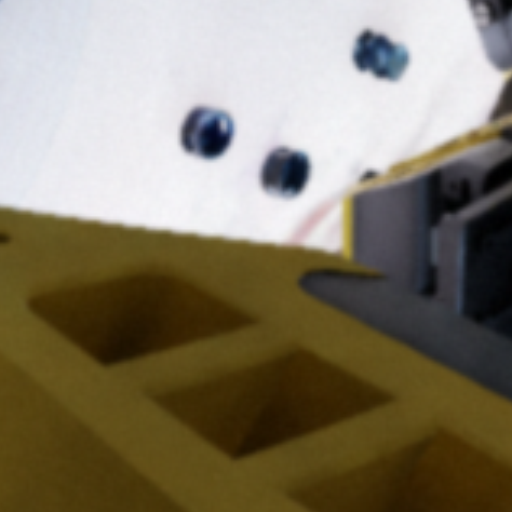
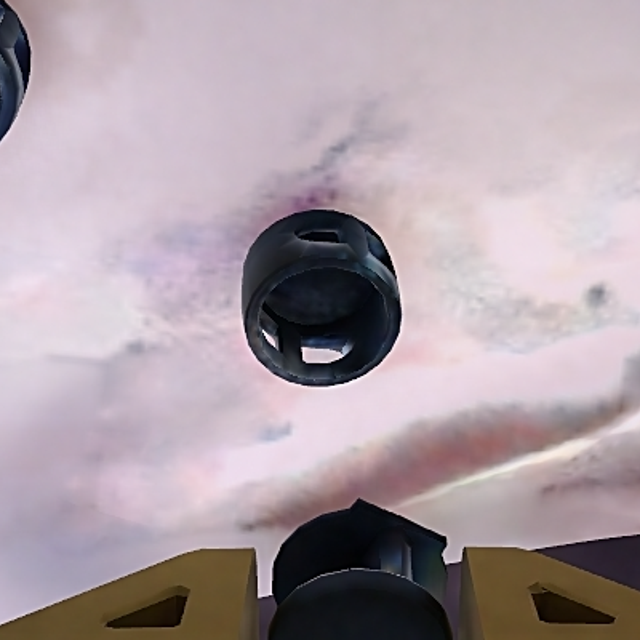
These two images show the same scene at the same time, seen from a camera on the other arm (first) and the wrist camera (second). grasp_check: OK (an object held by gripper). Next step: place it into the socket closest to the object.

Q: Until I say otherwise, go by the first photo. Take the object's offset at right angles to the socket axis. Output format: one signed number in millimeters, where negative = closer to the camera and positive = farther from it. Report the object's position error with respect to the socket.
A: -1
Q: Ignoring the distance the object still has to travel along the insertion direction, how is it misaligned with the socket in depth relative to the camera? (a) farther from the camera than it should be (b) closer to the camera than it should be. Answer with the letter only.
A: b
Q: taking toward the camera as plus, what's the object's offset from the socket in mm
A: +1 mm
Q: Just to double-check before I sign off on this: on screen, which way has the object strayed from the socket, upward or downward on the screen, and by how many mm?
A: Upward, 1 mm
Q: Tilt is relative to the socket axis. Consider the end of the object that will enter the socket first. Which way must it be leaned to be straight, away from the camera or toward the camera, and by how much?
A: Toward the camera, 5.5°
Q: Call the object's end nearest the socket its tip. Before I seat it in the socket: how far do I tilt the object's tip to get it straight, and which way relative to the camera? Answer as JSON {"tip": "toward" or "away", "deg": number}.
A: {"tip": "toward", "deg": 5.5}
